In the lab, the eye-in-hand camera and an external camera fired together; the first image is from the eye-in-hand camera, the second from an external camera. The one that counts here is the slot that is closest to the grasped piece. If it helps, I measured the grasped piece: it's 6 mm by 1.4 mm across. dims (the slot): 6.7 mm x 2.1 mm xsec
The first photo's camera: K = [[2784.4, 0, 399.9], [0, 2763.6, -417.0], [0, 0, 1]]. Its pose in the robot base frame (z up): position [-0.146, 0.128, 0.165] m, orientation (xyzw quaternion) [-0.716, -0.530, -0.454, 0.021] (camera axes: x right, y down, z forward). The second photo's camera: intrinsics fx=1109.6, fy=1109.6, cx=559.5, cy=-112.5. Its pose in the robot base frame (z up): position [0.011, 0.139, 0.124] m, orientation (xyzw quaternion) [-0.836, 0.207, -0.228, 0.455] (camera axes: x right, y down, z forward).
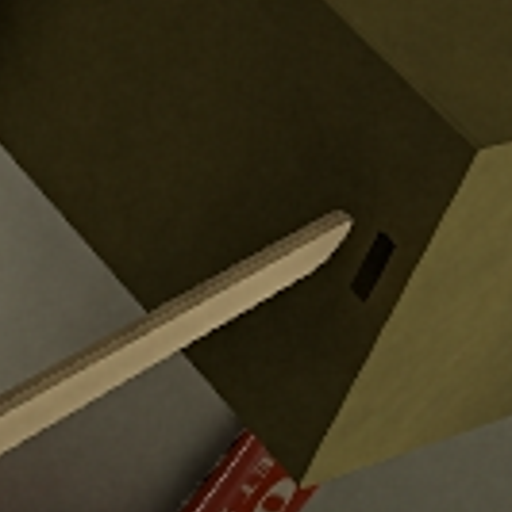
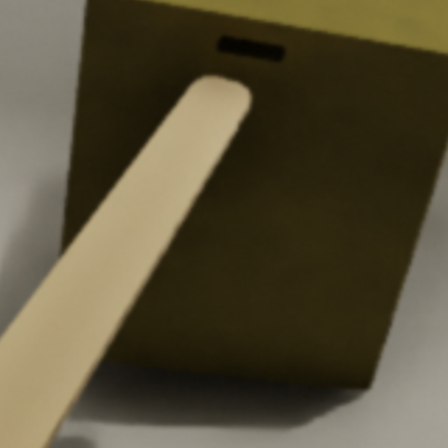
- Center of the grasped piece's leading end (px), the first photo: (337, 233)
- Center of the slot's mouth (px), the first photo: (372, 266)
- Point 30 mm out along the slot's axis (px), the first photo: (111, 336)
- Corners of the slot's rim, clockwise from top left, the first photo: (380, 228), (396, 244), (364, 305), (349, 288)
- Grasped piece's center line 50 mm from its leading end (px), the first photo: (27, 409)
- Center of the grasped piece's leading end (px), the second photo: (228, 86)
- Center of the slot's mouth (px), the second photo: (250, 48)
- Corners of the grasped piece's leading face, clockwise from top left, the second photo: (205, 72), (254, 87), (250, 100), (201, 84)
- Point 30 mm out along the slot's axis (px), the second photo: (186, 297)
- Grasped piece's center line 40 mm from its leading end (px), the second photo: (59, 338)
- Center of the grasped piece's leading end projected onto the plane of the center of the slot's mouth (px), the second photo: (232, 71)
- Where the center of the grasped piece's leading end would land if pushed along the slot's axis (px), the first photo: (354, 228)

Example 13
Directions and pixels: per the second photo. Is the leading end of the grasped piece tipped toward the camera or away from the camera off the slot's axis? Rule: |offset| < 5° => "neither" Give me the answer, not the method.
Away

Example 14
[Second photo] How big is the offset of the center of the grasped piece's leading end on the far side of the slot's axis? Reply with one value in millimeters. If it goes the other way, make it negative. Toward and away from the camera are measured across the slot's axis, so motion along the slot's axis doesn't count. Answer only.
3

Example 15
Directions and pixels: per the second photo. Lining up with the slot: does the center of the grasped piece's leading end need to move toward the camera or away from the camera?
Toward

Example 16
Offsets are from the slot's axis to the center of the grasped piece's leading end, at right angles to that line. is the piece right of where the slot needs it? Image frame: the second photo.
no

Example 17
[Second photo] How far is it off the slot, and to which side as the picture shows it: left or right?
1 mm to the left

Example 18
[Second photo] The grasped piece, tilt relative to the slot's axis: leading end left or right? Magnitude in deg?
Right, 8°
